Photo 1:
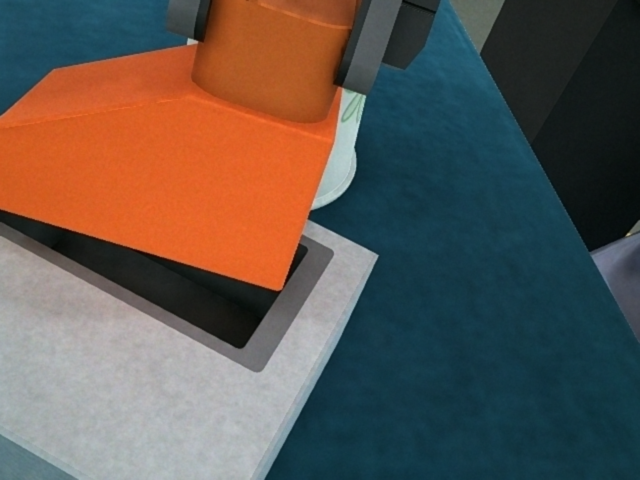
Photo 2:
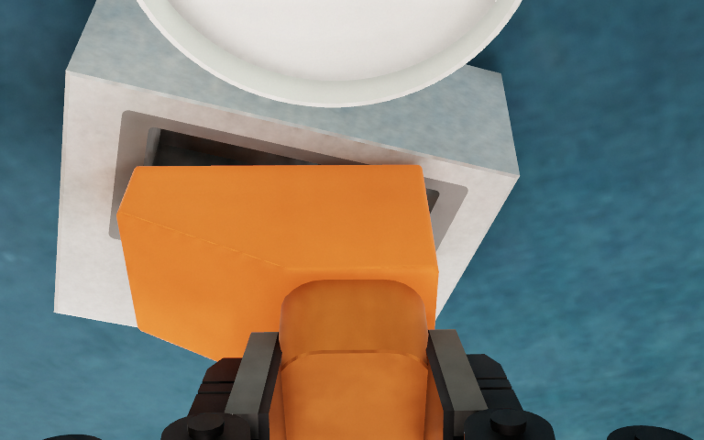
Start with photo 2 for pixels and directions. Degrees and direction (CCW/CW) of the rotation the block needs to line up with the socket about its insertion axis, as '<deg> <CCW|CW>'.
16 CW

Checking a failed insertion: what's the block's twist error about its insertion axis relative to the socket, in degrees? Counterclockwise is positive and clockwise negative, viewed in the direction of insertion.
16°

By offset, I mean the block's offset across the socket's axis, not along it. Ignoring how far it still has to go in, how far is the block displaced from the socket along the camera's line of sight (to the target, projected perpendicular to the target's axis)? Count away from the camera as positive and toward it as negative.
-1.6 mm

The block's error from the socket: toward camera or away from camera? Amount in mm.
Toward camera, 1.6 mm.

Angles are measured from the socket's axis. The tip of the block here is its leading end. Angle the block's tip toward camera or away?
toward

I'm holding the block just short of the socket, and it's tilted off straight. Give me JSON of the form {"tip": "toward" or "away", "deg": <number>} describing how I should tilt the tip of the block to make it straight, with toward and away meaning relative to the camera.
{"tip": "toward", "deg": 11}

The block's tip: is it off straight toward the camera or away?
Away, by 11°.
